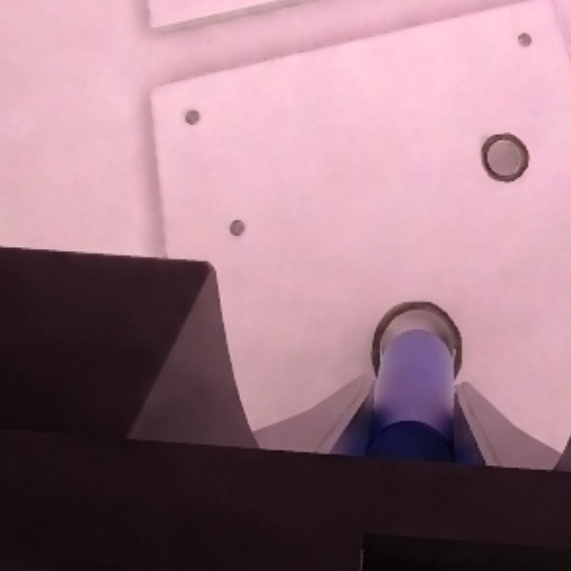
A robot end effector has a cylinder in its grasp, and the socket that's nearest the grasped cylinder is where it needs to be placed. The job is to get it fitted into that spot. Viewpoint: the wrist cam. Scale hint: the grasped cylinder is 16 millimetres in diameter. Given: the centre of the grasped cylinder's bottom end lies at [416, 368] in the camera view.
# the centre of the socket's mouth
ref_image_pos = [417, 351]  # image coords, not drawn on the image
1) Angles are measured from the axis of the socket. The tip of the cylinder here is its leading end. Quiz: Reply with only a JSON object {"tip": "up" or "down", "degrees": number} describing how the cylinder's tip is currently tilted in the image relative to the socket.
{"tip": "up", "degrees": 10}

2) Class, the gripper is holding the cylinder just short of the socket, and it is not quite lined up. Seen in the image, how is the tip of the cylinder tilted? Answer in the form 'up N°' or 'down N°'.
up 10°

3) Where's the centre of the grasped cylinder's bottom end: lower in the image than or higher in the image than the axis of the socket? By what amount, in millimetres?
Lower, 2 mm

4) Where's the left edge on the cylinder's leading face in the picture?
[380, 367]

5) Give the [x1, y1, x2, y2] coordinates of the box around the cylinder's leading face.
[380, 328, 453, 408]

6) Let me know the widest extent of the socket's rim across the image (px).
86 px

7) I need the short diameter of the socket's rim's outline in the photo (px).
74 px

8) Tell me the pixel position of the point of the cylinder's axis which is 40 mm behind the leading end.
[410, 451]

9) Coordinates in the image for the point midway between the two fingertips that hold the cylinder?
[410, 399]

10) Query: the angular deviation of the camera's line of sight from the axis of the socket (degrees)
7 deg

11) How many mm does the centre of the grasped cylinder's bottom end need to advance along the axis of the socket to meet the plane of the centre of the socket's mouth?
Unclear from nearly end-on: roughly 0 to 19 mm. A side view would settle it.

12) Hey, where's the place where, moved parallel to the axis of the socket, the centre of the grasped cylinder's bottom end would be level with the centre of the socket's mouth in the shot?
[416, 359]

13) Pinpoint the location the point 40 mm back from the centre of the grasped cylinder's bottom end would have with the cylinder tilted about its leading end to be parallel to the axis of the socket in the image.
[416, 405]

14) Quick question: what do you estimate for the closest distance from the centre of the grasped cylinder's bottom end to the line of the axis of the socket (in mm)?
2 mm
